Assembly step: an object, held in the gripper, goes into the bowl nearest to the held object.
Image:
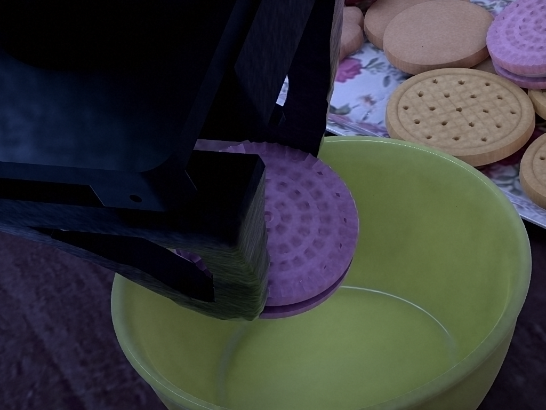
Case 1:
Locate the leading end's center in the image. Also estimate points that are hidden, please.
(263, 240)
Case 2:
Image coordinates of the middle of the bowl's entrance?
(317, 263)
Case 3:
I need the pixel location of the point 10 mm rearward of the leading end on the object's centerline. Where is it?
(266, 219)
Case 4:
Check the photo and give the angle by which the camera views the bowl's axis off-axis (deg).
48°
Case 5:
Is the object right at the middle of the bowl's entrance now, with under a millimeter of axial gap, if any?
No
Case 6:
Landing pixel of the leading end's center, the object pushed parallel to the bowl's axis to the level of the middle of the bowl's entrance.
(277, 305)
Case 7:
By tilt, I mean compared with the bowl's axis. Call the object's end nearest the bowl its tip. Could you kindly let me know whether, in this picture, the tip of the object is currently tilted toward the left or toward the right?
The tip is tilted toward the left.
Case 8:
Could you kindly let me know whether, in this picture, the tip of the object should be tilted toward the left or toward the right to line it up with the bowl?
The tip should be tilted toward the right.
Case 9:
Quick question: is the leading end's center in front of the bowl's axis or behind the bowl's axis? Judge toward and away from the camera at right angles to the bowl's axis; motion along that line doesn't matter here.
In front
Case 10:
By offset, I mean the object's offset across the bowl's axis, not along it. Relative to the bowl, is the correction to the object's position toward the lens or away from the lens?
Away from the lens
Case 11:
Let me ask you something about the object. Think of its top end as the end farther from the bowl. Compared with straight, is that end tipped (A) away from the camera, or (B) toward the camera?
B
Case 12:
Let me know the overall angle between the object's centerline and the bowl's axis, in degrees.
23°
